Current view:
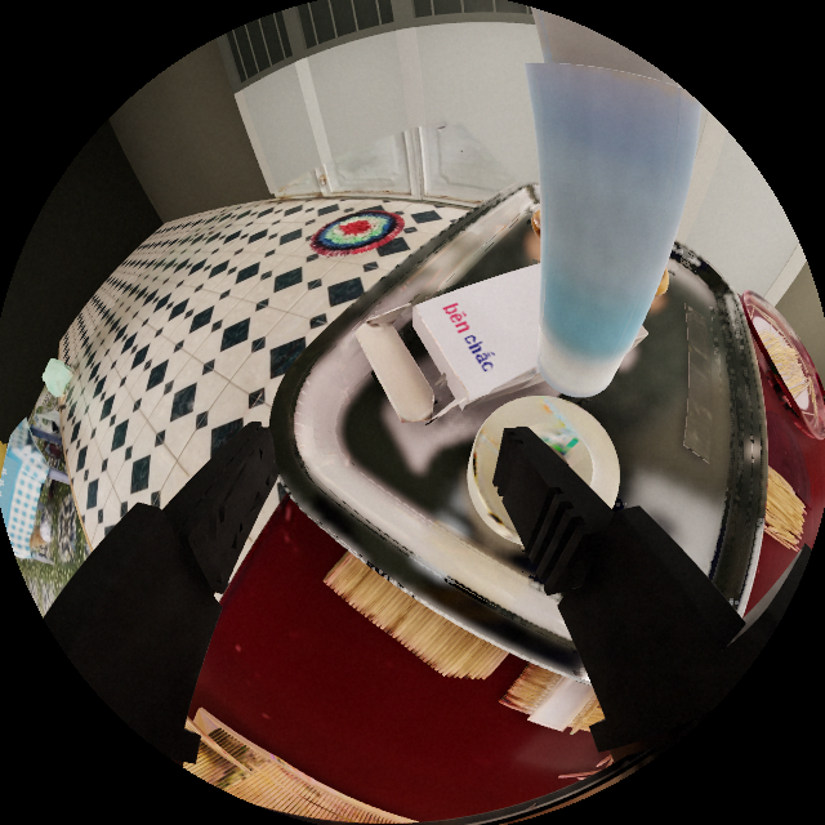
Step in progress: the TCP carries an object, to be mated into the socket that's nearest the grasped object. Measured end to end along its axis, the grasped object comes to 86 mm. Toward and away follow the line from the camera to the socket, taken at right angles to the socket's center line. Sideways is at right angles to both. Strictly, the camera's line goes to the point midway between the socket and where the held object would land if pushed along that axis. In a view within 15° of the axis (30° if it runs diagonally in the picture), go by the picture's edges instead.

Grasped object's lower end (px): (576, 359)
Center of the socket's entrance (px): (552, 464)
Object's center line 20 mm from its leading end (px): (591, 304)
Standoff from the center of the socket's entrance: 25 mm
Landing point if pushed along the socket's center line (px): (547, 407)
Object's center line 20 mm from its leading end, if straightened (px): (607, 301)
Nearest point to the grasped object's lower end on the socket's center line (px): (589, 429)

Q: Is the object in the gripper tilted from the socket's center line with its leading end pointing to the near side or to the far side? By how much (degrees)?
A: 11° to the far side

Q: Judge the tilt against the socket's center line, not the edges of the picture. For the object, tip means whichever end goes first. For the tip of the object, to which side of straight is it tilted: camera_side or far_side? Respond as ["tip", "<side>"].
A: ["tip", "far_side"]

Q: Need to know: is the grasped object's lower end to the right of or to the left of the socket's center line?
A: Left

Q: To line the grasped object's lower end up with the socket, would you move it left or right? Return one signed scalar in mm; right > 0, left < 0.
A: 12

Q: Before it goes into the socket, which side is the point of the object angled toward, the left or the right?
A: It's angled toward the right.

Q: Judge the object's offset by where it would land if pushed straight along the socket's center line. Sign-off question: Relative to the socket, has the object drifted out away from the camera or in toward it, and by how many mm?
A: Out away from the camera, 14 mm
